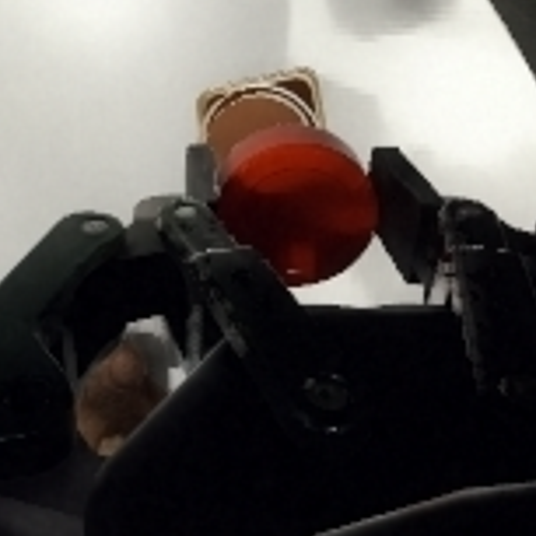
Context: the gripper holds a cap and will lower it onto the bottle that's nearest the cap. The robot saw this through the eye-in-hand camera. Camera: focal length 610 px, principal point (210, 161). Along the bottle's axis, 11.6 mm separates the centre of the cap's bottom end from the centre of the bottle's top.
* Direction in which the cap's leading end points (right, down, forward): [-0.02, -0.41, 0.91]
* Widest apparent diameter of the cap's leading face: 154 px
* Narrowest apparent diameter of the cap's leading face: 136 px
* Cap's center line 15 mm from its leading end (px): (297, 221)
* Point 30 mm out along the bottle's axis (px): (249, 166)
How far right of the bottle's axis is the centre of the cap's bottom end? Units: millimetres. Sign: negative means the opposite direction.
10
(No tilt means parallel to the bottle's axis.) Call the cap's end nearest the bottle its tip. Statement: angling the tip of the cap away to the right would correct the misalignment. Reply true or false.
true
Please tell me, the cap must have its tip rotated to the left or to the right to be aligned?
To the right.
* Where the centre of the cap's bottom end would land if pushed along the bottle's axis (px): (291, 187)
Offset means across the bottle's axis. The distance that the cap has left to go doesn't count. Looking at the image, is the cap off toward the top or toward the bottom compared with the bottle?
It's off toward the bottom of the image.
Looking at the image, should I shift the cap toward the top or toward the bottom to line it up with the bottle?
Shift it toward the top of the image.
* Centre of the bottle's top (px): (258, 149)
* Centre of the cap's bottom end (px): (290, 195)
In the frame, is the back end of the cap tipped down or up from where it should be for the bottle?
down
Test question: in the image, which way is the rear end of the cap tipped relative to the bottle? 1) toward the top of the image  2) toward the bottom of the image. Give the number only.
2
